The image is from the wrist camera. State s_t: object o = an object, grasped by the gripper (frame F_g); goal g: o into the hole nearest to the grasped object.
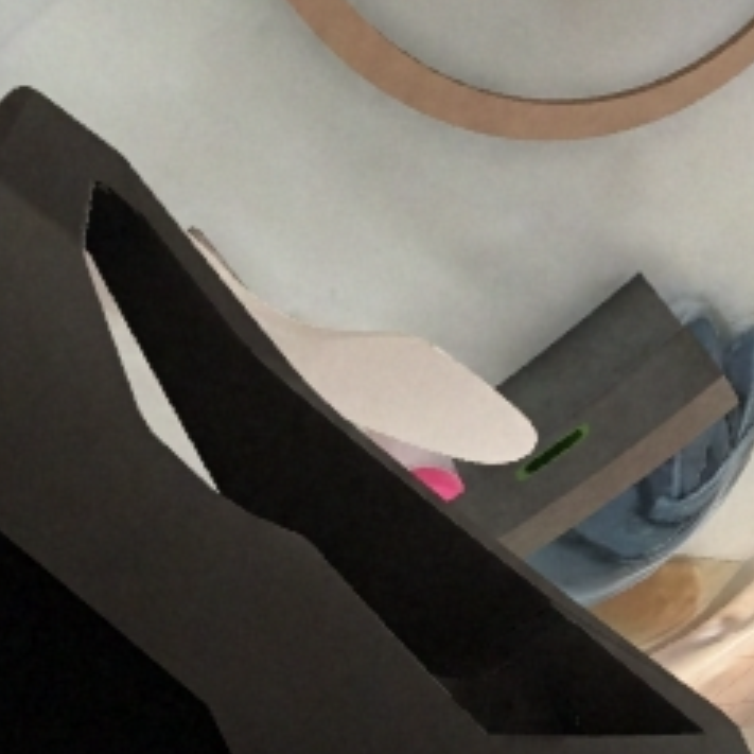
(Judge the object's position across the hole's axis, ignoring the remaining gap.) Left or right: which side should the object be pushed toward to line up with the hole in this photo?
left
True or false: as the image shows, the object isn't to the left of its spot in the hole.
True
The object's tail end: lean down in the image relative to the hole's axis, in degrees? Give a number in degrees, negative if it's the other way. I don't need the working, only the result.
1.5
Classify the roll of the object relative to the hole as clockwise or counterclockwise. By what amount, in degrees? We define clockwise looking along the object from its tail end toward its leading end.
5.4° clockwise
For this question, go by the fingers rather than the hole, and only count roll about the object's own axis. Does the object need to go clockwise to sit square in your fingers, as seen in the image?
No
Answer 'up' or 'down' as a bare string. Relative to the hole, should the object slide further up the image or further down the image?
up
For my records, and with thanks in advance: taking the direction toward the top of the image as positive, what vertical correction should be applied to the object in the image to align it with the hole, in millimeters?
+9.2 mm
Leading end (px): (523, 454)
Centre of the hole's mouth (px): (552, 452)
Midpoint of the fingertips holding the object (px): (9, 176)
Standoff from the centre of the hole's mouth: 34.4 mm
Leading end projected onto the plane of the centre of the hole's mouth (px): (573, 483)
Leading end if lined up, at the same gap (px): (500, 419)
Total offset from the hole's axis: 9.6 mm
